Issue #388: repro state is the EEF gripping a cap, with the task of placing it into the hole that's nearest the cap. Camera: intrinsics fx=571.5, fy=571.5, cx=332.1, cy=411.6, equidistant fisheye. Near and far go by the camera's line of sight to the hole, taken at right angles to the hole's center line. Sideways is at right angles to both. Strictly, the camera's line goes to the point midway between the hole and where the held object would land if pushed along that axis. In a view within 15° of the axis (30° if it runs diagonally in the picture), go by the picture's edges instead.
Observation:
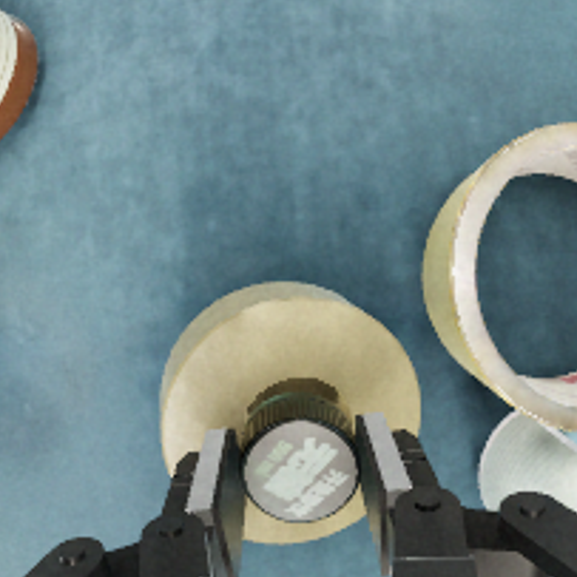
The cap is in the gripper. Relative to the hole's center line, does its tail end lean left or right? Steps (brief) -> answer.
Leading end at [297, 444]
10 mm back along its center line: [298, 462]
If it were straight, that would be at [307, 460]
The difference has a component of 8.1 px left
At about 3.94 px/mm, that's 8.1 / 3.94 = 2.1 mm
Its tail end leans asin(2.1 / 10) = 12° that way, so its leading end points right
So: left
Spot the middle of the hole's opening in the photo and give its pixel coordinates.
[297, 431]
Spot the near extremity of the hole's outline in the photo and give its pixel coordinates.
[271, 385]
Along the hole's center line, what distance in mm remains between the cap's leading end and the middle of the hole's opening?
8.8 mm
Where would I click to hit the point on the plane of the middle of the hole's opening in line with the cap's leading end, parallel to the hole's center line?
[290, 431]
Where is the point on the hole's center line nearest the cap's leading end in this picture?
[305, 444]
